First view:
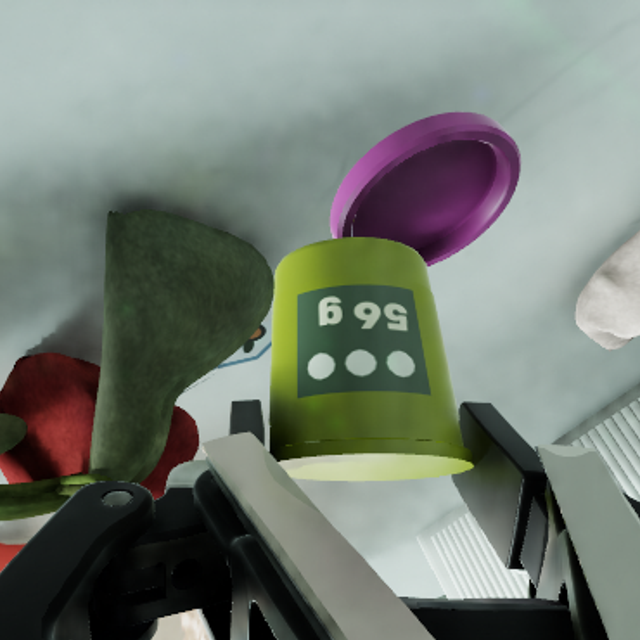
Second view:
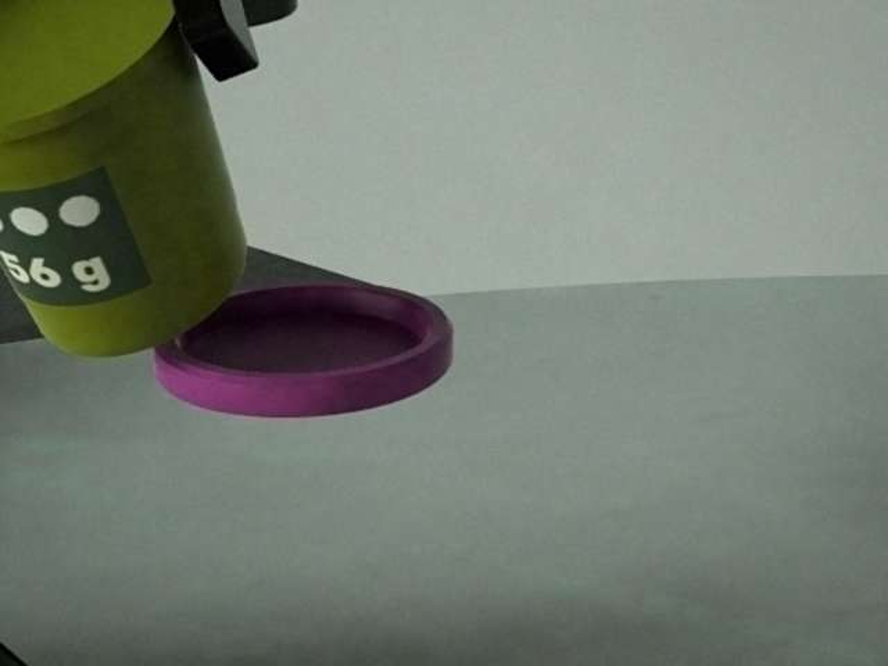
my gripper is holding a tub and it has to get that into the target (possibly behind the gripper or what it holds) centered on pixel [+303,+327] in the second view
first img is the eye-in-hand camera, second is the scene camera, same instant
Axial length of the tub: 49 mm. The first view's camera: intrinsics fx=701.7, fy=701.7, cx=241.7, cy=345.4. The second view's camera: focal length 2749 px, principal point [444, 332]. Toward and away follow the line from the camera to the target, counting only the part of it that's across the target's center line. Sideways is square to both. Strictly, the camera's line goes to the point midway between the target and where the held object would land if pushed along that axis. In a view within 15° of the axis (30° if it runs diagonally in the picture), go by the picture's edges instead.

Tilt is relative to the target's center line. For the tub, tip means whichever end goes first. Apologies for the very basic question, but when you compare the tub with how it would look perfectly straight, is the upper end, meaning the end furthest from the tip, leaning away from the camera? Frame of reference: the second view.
No
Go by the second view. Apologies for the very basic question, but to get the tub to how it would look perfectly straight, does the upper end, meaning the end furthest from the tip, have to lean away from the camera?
Yes
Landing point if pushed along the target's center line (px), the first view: [335, 241]
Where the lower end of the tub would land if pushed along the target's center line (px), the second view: [148, 340]
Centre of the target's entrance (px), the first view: [430, 209]
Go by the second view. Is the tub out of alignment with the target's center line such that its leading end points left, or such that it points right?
Right
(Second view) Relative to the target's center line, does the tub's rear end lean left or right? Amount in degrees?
17.6° left
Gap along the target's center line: 9.6 mm
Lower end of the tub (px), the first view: [349, 269]
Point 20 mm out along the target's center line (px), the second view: [297, 212]
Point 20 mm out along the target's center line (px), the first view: [466, 266]
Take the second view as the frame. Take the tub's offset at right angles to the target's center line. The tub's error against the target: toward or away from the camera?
Toward
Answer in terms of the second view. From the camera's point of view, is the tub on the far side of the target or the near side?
The near side
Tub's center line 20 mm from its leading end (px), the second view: [98, 190]
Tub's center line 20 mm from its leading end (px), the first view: [352, 346]
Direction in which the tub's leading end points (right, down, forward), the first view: [0.01, -0.95, 0.30]
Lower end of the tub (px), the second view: [144, 285]
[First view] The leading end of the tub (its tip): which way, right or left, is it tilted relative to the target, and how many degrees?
Right, 22.6°
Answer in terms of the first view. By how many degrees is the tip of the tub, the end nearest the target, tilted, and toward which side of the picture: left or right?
22.6° to the right
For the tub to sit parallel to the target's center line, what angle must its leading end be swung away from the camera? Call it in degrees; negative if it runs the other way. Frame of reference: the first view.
8.2
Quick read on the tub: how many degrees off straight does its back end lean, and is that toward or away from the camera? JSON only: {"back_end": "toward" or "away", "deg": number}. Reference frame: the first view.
{"back_end": "away", "deg": 8.2}
